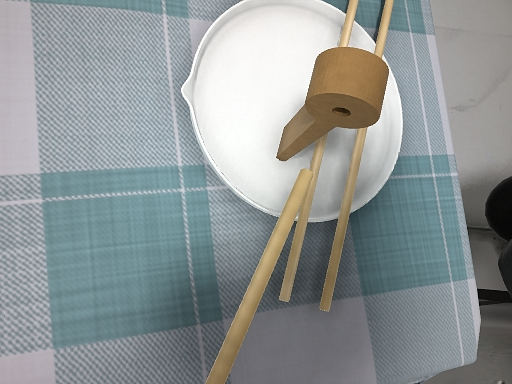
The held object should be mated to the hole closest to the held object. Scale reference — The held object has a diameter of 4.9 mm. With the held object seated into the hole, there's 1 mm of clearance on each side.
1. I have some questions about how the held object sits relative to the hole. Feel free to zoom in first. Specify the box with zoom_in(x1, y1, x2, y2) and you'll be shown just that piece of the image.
zoom_in(200, 80, 380, 260)
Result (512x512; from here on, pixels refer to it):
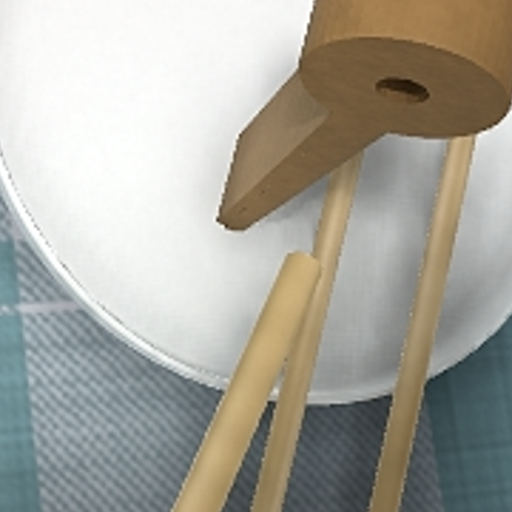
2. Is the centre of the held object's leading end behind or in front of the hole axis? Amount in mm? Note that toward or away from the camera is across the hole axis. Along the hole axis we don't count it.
2.6 mm in front
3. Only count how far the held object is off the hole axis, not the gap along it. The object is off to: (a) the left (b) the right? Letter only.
a
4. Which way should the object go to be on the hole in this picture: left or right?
right
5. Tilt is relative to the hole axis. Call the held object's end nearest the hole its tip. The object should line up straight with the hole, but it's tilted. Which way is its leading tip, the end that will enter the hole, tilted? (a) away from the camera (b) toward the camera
a
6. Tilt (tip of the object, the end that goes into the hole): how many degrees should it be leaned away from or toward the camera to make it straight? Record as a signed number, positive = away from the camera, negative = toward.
-14°
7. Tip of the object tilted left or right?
Right
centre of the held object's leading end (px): (304, 261)
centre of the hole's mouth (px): (402, 91)
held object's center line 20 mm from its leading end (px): (245, 397)
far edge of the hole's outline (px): (398, 102)
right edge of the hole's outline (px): (429, 96)
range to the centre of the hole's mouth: 17.4 cm
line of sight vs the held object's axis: 59°
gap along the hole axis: 26.2 mm
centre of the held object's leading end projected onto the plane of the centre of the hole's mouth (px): (351, 71)
